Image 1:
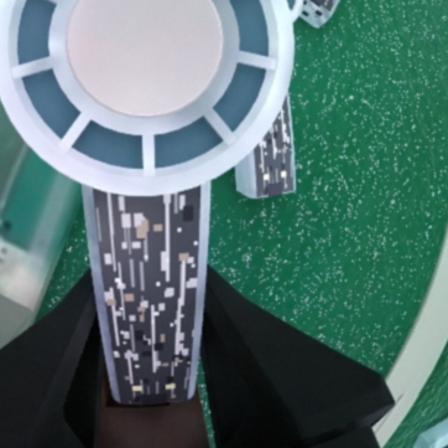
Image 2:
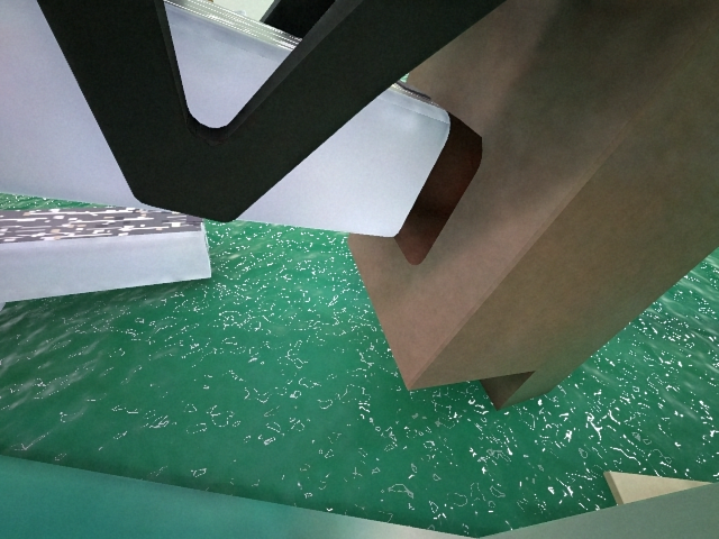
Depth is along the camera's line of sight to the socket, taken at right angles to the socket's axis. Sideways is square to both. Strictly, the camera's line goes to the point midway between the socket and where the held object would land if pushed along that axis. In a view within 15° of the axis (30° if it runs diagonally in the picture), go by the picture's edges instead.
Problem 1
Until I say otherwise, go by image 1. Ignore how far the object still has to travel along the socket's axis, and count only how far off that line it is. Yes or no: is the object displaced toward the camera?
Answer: Yes
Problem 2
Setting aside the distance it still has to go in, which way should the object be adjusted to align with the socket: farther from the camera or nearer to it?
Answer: Farther
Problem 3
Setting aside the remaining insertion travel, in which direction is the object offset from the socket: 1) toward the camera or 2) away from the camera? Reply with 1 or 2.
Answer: 1
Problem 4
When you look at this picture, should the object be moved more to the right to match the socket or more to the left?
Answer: left
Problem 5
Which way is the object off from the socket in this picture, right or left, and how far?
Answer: Right, 6.6 mm
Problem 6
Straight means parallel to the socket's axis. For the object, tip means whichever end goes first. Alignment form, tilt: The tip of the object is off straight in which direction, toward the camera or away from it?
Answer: The tip is off straight by 1.7° away from the camera.
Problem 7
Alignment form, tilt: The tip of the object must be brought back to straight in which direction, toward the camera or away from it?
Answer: The tip must be brought back 1.7° toward the camera.
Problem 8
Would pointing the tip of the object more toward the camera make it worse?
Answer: No
